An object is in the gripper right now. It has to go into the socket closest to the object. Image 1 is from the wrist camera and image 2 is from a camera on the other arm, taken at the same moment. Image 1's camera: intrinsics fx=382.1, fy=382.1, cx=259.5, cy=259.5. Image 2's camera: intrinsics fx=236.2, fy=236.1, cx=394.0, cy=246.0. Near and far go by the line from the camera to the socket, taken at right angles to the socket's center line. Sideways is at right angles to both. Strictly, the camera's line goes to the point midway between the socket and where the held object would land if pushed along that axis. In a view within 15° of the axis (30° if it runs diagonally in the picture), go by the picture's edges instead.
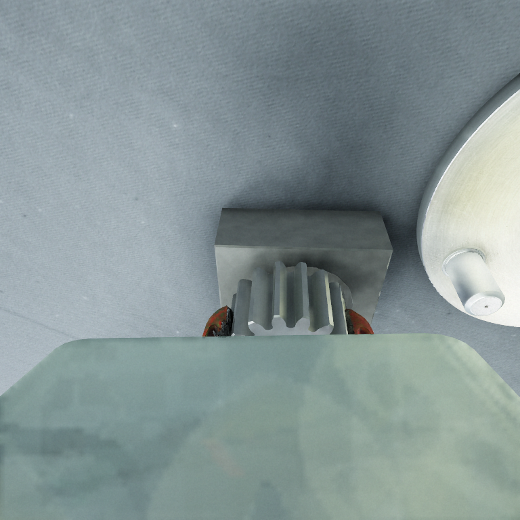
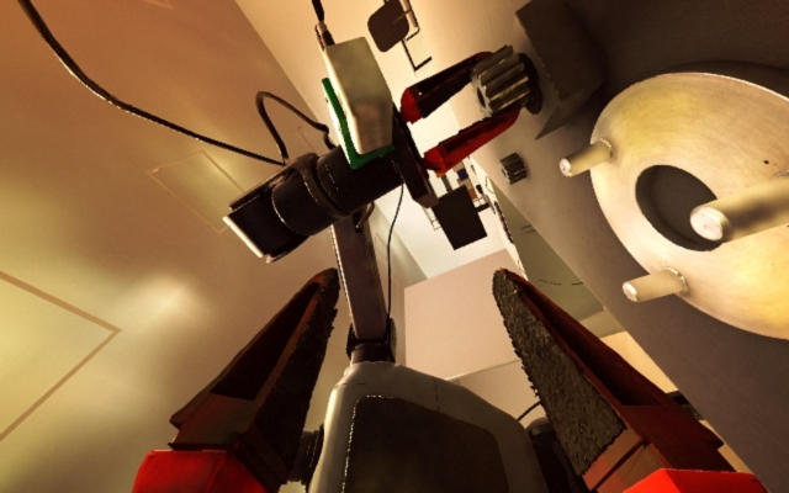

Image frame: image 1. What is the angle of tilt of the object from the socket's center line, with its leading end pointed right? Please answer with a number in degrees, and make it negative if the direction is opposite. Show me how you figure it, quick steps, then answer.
Leading end at (287, 300)
10 mm back along its center line: (287, 321)
If it were straight, that would be at (288, 321)
The difference has a component of 0.2 px left
At about 2.74 px/mm, that's 0.2 / 2.74 = 0.1 mm
Its tail end leans asin(0.1 / 10) = 1° that way, so its leading end points right
=> +1
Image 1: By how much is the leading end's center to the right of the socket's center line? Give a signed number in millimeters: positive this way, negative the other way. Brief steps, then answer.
Leading end at (287, 300), socket at (298, 305)
Gap along the axis ≈ 8.3 mm
Pushed straight in, it lands at (287, 285)
Its miss has a component of 10.4 px left
Scale that way ≈ 2.44 px/mm
Offset = 10.4 / 2.44 = 4.3 mm
=> -4.3
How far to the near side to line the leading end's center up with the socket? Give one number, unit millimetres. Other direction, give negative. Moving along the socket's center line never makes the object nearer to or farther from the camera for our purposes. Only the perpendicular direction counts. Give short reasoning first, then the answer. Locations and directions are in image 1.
Image 1: leading end at (287, 300), socket at (298, 305)
Image 2: leading end at (515, 77), socket at (527, 85)
Let g be the gap along the axis, d the offset away from image 1's camera, and s the offset to the right in image 1
s ≈ -4.3 mm
In image 1 it looks -2.0 mm out along the axis: 0.74 g + 0.67 d + 0.01 s = -2.0
In image 2 it looks 4.8 mm out along the axis: 0.94 g + 0.3 d - 0.15 s = 4.8
Solving: g = 8.3 mm, d = -12.1 mm
=> -12.1
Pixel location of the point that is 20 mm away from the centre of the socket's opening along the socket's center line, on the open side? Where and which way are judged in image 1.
(300, 344)
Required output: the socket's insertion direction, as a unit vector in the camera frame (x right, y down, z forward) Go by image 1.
[0.05, -0.66, 0.75]
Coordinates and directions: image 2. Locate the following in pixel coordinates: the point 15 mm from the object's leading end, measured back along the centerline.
(495, 89)
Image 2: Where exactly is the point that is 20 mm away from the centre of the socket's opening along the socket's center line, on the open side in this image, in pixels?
(500, 101)
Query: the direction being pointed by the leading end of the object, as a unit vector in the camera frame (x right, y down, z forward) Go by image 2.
[0.86, -0.40, -0.31]
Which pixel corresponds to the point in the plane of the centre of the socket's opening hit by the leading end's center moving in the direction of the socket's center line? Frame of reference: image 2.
(527, 69)
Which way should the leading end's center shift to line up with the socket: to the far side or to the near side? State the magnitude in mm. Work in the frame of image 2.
8.7 mm to the far side
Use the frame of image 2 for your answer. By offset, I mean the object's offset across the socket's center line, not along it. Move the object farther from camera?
Yes
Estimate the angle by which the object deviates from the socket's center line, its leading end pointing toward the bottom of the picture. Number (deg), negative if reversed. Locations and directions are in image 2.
0
